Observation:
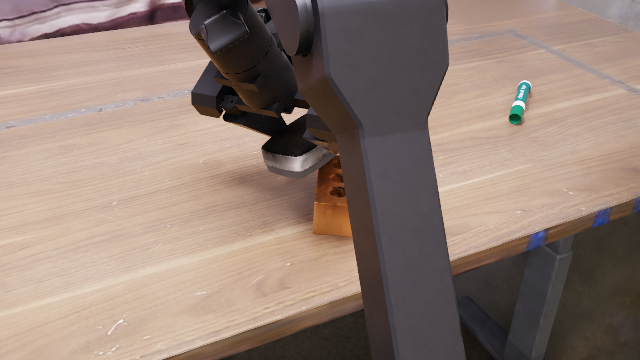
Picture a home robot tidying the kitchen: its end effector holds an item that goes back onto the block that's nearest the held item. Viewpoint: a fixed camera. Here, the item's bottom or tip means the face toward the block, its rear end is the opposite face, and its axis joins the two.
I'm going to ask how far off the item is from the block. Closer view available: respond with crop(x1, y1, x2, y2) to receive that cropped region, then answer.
crop(220, 100, 390, 270)
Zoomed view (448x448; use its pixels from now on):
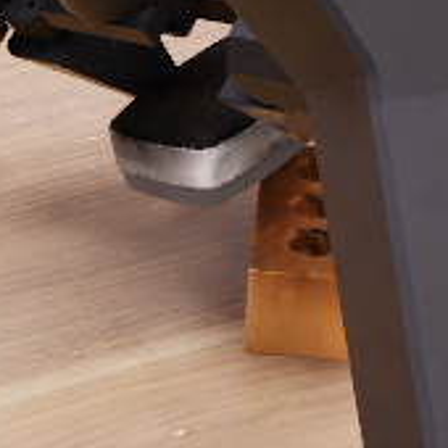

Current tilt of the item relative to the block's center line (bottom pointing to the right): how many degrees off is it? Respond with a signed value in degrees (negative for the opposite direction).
10

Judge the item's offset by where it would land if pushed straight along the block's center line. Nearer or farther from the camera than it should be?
farther

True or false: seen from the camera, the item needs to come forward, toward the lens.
True

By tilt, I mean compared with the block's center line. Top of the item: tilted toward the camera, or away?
Away

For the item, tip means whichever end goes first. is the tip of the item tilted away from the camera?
no
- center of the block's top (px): (312, 206)
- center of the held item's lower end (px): (243, 141)
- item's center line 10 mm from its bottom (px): (240, 118)
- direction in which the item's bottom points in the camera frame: [0.11, 0.87, 0.48]
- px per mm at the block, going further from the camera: 1.3
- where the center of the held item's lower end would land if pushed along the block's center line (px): (240, 190)
